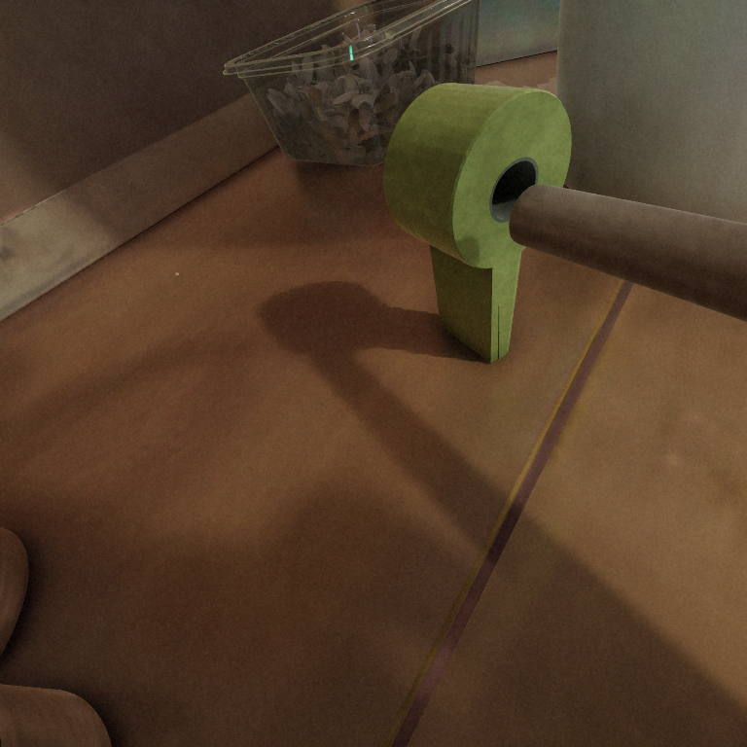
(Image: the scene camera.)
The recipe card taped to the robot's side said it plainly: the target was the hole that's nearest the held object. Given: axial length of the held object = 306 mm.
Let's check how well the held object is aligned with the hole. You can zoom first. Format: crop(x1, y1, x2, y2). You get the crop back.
crop(390, 10, 740, 360)
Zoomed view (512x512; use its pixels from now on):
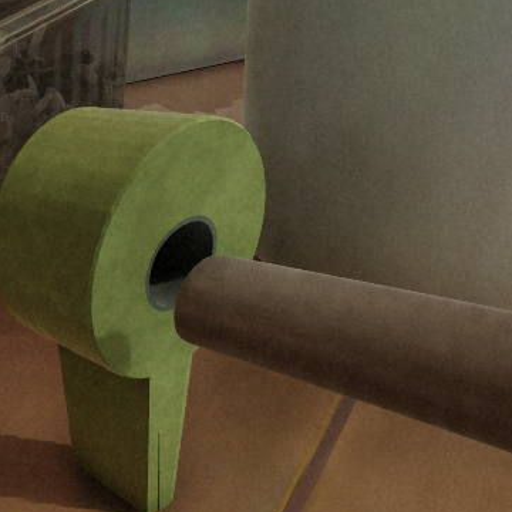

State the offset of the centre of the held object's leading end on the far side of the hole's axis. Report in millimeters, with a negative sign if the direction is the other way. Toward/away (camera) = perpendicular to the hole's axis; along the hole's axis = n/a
-8.6

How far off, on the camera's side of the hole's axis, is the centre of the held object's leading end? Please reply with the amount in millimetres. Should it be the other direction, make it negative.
8.6

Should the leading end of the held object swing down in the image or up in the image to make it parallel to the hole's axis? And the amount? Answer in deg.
Up, 3°

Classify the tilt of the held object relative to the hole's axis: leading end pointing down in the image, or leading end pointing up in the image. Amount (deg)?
Down, 3°

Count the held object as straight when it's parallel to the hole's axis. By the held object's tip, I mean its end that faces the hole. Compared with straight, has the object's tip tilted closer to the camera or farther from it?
Closer to the camera.

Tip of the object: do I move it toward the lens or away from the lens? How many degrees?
Away from the lens, 3°
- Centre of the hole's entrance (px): [181, 265]
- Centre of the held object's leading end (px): [192, 296]
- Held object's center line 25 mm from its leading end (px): [382, 346]
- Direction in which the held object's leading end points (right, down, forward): [-0.58, -0.50, 0.65]
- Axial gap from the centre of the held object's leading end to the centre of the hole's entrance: 10.4 mm
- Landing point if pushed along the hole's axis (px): [138, 277]
